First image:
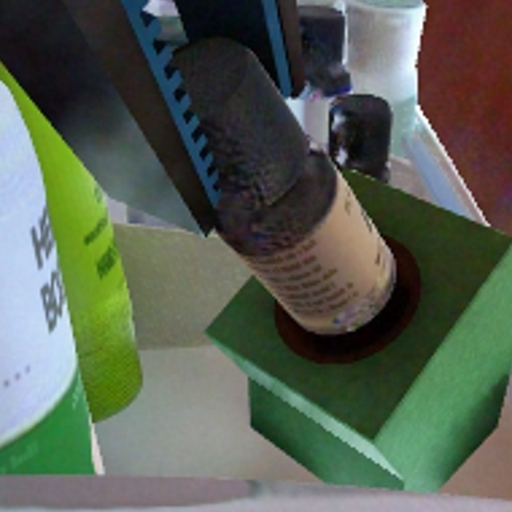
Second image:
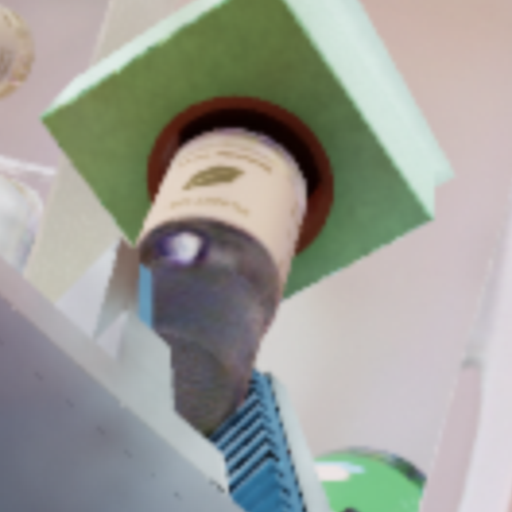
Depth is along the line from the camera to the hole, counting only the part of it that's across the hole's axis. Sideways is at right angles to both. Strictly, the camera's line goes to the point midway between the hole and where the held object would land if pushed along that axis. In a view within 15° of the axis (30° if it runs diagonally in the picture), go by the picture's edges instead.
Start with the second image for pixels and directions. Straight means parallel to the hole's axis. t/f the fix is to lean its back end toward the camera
true
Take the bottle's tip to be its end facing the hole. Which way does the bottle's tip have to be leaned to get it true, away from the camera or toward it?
Away
